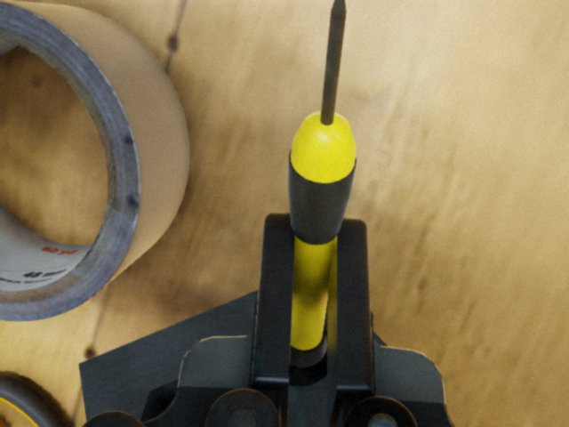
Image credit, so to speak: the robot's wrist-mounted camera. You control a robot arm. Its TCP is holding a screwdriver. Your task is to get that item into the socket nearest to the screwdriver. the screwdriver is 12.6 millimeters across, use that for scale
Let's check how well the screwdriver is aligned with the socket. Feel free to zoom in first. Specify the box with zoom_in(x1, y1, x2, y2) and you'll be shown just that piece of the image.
zoom_in(200, 230, 390, 420)
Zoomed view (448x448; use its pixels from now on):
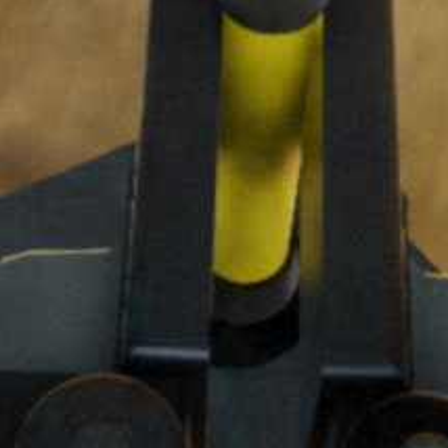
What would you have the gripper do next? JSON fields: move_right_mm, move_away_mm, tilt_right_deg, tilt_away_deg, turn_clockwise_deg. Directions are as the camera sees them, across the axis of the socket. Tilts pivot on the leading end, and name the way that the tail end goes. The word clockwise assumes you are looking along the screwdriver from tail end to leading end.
{"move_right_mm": -0.5, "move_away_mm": 0.0, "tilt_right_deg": -11, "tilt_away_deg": 9, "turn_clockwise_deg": 0}
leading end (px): (240, 278)
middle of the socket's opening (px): (240, 293)
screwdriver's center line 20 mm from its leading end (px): (249, 191)
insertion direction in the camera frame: [0.20, 0.66, 0.72]
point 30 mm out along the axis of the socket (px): (185, 139)
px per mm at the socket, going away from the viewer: 7.7
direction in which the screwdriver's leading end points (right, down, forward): [-0.03, 0.60, 0.80]
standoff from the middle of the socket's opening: 3.0 mm
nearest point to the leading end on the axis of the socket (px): (236, 279)
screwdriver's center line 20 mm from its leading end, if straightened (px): (204, 178)
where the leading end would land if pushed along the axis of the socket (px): (245, 292)
